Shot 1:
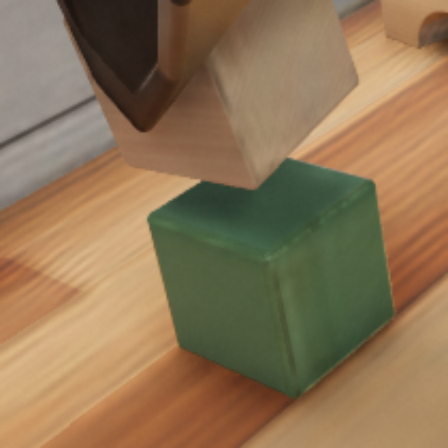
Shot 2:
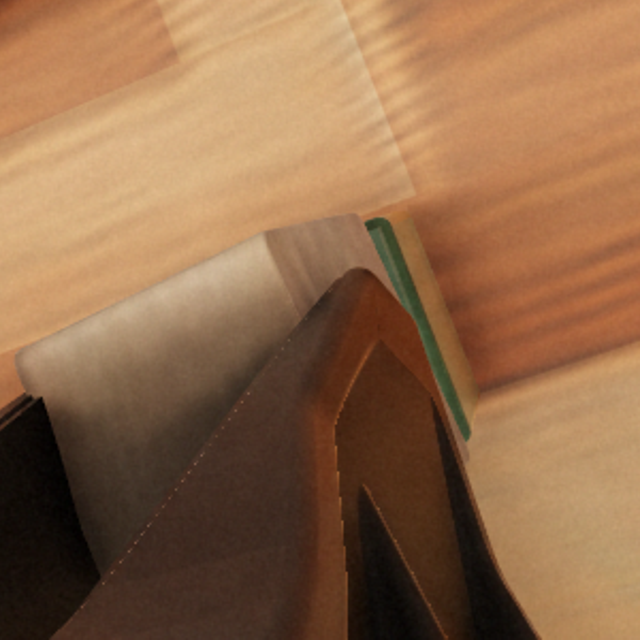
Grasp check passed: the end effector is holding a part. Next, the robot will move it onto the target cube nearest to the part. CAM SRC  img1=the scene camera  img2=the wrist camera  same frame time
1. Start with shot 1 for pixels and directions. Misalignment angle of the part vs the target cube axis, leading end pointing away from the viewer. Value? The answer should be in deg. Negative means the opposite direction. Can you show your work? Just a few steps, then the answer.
If it were straight, the part would be seen about 66° from end-on
It's seen about 61° from end-on
Its rear end leans 66 - 61 = 5° toward the viewer, so its leading end points away from the viewer
So: 5
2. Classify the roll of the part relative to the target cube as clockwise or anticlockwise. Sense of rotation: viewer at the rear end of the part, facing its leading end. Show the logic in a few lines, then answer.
Across its leading end, its midline runs from (189, 179) to (294, 78)
Matched to the target cube, that would run from (184, 178) to (299, 79)
So it's rolled about 4° anticlockwise
So: Anticlockwise
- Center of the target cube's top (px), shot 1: (259, 196)
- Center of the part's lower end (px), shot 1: (244, 126)
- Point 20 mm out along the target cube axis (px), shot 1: (239, 89)
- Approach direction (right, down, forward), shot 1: [0.17, 0.90, 0.41]
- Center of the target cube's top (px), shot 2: (321, 365)
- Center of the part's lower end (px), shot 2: (300, 380)
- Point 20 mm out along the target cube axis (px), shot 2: (290, 395)
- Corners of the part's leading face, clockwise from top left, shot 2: (144, 311), (359, 209), (474, 458), (244, 542)
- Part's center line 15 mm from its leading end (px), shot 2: (250, 409)
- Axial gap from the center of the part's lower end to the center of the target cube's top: 13.1 mm
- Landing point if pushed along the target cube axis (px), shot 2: (319, 362)
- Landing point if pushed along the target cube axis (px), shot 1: (257, 195)
